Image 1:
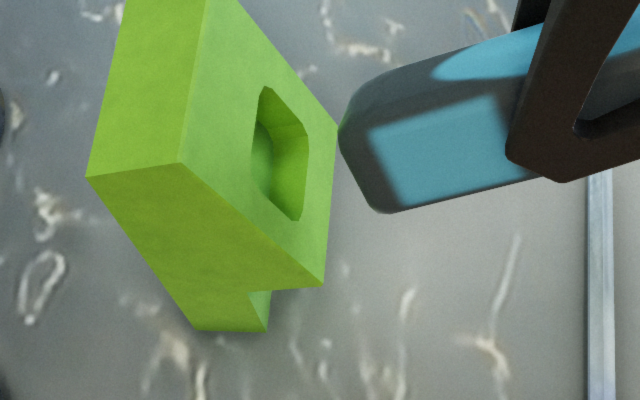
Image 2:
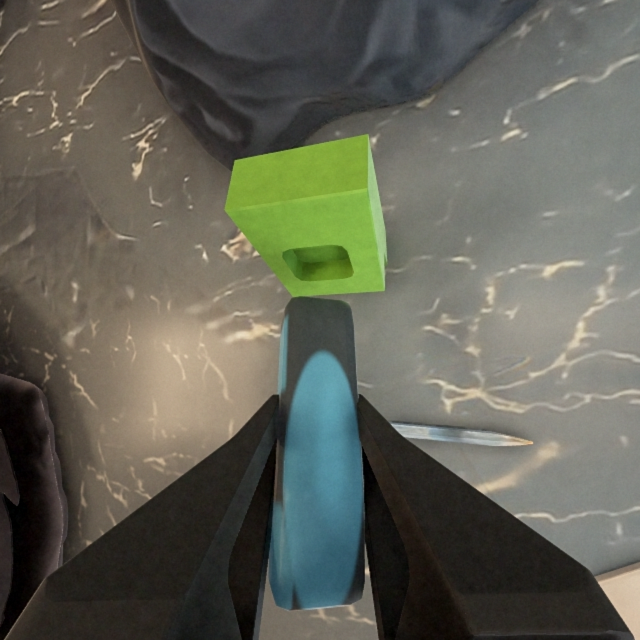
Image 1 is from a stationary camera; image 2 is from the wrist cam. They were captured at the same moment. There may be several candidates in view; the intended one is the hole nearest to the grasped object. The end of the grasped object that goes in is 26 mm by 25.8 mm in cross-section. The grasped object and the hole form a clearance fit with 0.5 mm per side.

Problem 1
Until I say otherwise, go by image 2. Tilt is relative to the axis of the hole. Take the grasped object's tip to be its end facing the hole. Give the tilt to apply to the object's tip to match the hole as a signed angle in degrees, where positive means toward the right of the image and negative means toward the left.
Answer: +4°
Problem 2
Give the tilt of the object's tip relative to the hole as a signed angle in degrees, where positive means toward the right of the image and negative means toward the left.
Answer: -4°
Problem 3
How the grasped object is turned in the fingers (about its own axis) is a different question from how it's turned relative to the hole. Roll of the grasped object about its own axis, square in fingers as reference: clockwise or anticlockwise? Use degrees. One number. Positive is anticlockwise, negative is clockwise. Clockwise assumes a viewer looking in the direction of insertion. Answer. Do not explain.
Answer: -11
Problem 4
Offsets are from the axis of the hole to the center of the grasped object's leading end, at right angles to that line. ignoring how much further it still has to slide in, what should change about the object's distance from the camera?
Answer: make it closer
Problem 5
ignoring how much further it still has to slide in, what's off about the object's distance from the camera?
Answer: it's too far
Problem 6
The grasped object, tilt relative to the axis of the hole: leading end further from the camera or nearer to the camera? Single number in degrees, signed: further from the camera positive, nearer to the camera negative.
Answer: 6
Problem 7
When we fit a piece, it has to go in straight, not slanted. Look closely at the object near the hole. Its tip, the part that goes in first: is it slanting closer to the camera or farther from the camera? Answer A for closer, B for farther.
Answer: B
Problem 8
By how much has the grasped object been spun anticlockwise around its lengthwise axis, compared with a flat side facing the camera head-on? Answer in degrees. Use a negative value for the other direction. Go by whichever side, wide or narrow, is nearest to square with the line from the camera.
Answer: -12
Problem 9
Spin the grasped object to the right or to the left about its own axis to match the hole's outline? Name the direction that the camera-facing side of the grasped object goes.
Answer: left
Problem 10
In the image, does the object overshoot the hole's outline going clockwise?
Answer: Yes.
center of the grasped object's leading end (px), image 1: [358, 151]
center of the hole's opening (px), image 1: [281, 154]
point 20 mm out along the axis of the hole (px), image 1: [359, 142]
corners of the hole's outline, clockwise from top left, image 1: [261, 76], [311, 133], [300, 229], [247, 179]
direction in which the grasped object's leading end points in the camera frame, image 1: [-0.87, 0.23, 0.43]
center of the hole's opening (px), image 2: [319, 265]
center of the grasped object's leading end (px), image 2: [315, 308]
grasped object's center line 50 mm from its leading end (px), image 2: [315, 439]
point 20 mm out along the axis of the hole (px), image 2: [316, 308]
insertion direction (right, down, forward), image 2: [0.06, -0.93, 0.36]
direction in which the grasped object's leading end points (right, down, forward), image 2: [-0.01, -0.89, 0.45]
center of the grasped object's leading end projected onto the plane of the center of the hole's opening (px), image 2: [318, 267]
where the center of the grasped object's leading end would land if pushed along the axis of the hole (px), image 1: [285, 162]
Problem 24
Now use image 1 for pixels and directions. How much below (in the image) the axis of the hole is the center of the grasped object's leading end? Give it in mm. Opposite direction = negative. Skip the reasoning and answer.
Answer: 2.0
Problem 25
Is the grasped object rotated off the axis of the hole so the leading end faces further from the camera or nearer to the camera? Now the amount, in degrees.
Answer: further, 1 degree
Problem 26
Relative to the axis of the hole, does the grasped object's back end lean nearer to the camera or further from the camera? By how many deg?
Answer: nearer, 1 degree
